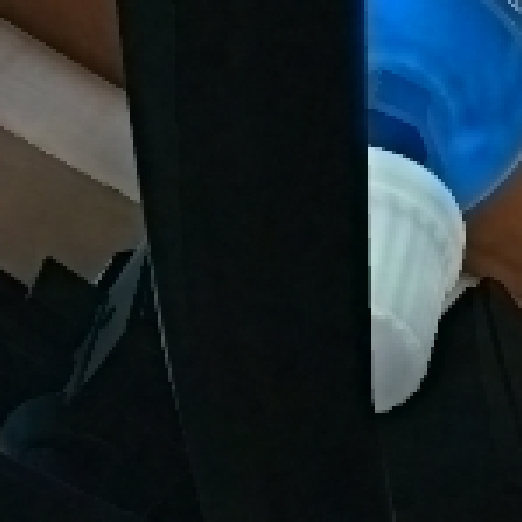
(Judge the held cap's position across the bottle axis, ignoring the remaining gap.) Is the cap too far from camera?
No

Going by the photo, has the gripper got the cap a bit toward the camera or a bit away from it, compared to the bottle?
A bit toward the camera, 1.9 mm.

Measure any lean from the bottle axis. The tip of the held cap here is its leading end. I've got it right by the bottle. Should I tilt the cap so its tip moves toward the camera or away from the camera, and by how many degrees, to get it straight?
Tip away from the camera, 15°

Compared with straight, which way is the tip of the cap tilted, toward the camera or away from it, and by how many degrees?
Toward the camera, 15°
